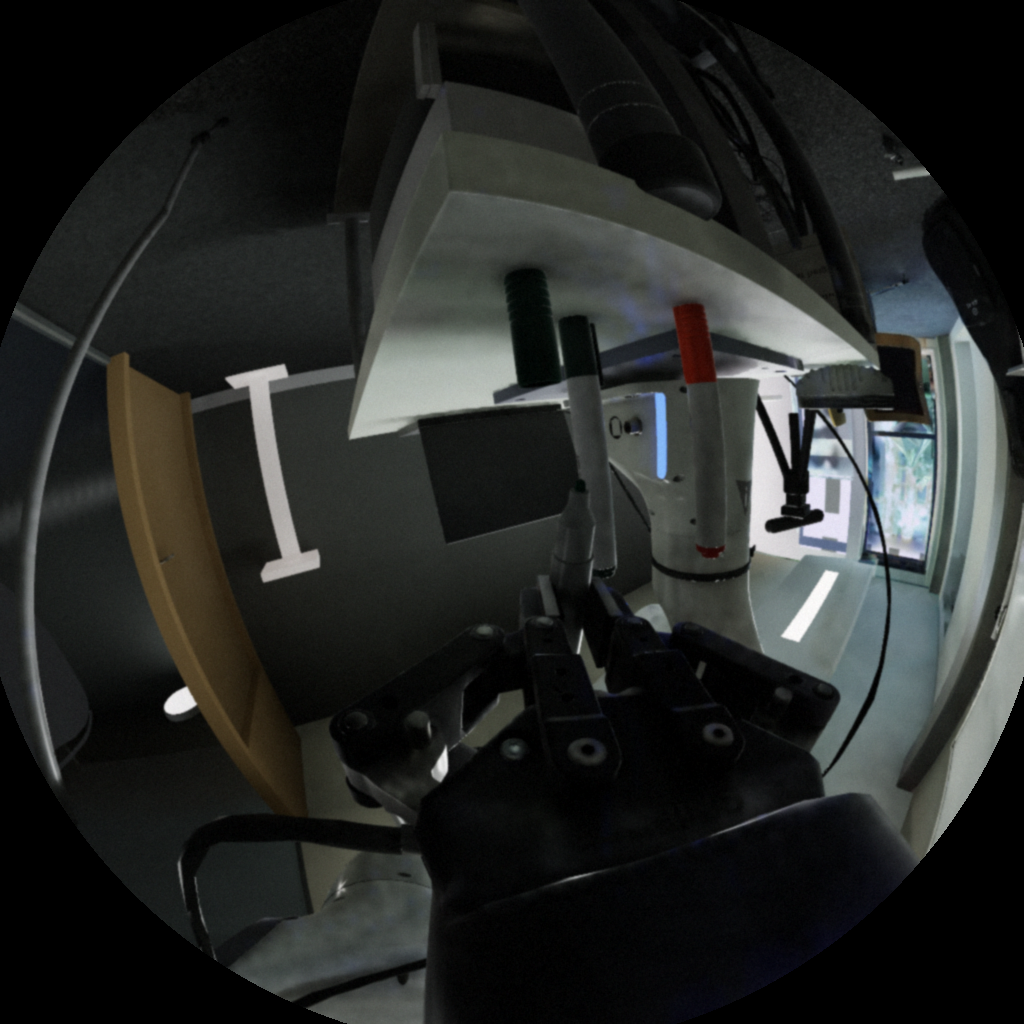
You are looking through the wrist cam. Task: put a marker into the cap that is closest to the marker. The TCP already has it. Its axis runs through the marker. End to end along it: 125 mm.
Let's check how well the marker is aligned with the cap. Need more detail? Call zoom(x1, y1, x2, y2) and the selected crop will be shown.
zoom(430, 350, 700, 620)
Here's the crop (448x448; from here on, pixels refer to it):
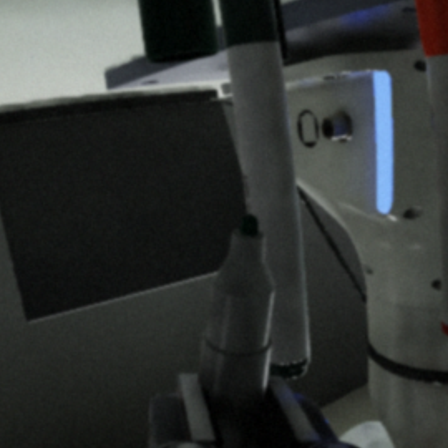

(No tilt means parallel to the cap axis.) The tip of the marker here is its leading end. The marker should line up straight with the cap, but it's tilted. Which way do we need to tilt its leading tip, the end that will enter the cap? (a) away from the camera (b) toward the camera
a

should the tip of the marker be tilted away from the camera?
yes

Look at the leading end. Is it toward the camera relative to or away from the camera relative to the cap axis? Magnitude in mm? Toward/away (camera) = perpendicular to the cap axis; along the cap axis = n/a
Hard to tell from this view: probably between 10 mm toward and 3 mm away. I'd look again from closer, or from another side.

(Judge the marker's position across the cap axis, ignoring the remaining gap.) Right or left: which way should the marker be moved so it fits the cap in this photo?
left

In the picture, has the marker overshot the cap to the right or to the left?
It has overshot to the right.

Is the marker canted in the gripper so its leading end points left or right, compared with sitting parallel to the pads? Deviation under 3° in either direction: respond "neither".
neither

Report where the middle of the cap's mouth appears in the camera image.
[183, 56]

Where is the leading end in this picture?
[250, 215]

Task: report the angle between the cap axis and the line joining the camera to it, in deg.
83°

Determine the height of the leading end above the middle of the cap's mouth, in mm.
36 mm

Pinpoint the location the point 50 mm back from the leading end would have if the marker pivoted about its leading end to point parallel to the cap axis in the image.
[271, 426]

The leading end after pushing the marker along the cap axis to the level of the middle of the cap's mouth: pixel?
[227, 48]

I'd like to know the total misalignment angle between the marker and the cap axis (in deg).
15°
